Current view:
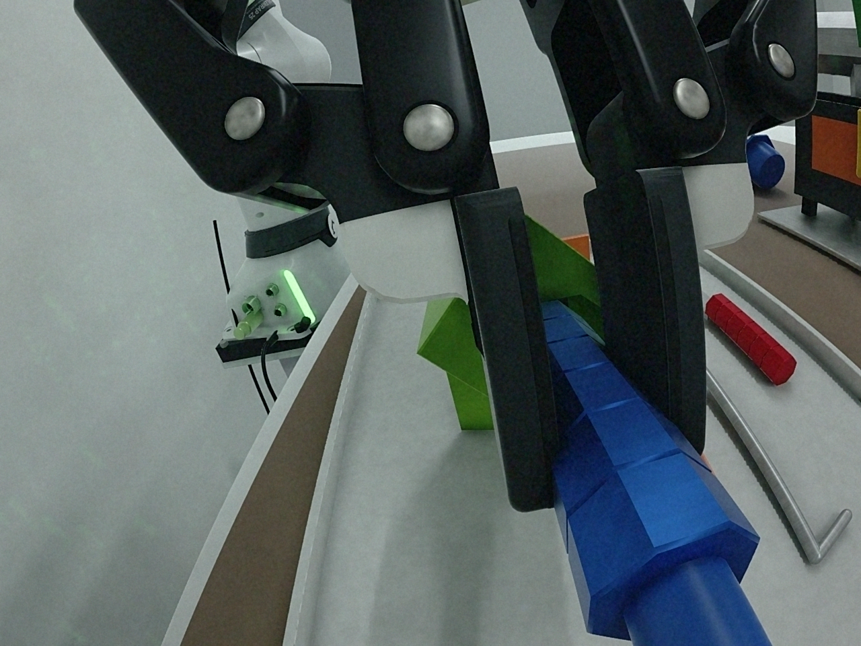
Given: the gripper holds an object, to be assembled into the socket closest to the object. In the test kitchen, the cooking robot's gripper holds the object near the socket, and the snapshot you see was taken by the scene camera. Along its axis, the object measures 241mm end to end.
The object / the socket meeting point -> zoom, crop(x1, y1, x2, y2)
crop(410, 230, 660, 480)
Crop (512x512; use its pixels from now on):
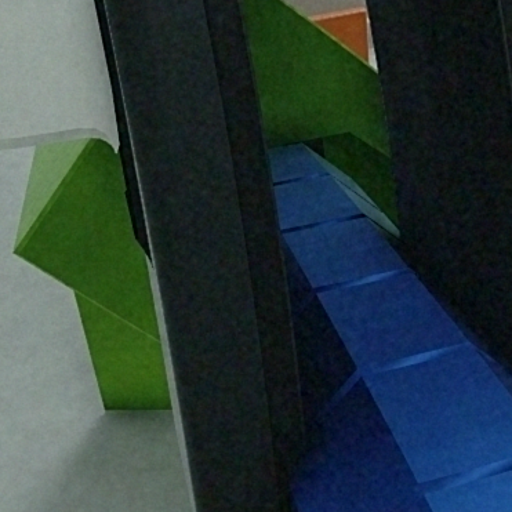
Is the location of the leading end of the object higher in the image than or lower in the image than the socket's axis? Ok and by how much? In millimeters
0.6 mm higher
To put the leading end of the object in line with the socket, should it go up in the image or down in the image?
Down
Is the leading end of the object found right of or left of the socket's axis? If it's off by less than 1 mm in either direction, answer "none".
Left
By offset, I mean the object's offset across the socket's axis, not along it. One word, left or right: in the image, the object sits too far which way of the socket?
left
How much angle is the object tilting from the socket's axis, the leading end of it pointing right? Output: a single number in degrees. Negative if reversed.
0
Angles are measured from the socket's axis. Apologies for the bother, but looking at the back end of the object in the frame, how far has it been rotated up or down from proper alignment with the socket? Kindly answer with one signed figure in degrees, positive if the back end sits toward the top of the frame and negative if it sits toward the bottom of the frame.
-4°
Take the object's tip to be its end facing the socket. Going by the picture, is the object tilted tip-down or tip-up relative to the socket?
tip-up
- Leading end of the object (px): [277, 223]
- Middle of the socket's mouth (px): [331, 226]
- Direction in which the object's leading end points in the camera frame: [0.04, -0.33, 0.94]
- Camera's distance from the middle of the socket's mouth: 8.8 cm
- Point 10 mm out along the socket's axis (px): [362, 258]
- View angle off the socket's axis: 24°
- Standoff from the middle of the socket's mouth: 1.3 mm
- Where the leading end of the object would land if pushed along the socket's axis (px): [274, 220]
